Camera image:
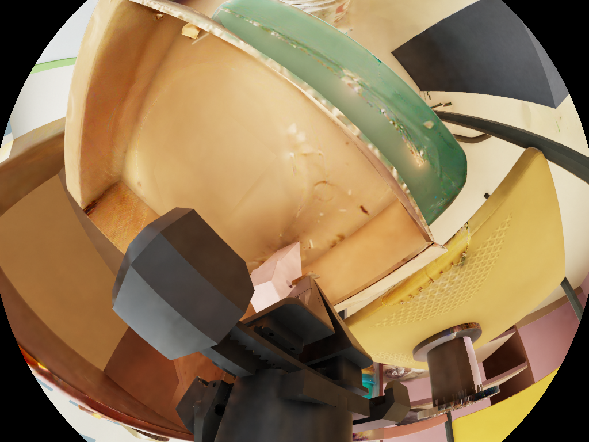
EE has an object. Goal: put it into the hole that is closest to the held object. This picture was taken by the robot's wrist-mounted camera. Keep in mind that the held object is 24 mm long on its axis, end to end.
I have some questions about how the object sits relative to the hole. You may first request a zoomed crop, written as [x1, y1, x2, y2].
[240, 220, 340, 320]
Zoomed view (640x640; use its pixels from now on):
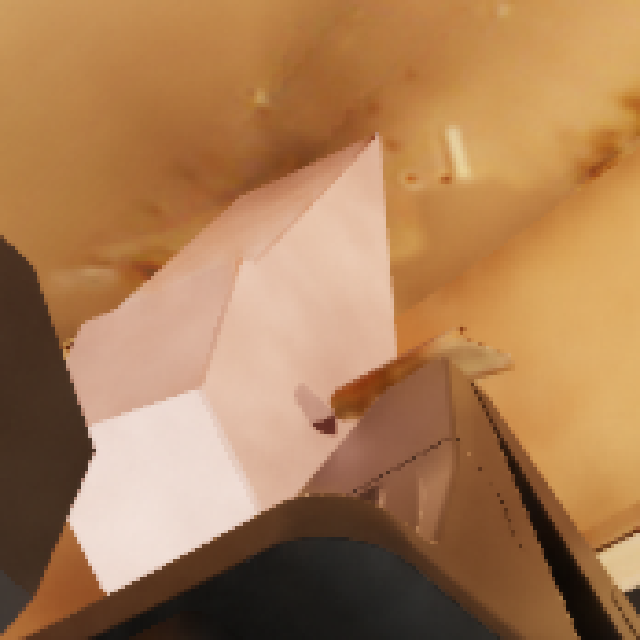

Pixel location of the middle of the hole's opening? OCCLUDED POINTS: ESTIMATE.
(315, 412)

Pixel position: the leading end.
(333, 406)

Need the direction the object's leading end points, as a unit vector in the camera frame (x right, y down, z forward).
[-0.89, 0.39, 0.24]

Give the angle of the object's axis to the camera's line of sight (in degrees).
69

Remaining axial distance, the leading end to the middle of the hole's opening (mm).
1.1 mm

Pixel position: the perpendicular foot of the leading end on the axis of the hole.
(322, 410)

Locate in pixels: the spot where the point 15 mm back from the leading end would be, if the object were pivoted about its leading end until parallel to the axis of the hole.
(431, 372)

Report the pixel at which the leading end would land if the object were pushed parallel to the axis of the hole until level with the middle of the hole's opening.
(326, 408)

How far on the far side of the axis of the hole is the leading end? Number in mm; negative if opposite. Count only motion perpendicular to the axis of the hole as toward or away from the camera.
+2.7

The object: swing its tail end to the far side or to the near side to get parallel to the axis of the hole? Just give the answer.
near side

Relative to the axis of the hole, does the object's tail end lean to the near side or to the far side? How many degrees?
12 deg to the far side
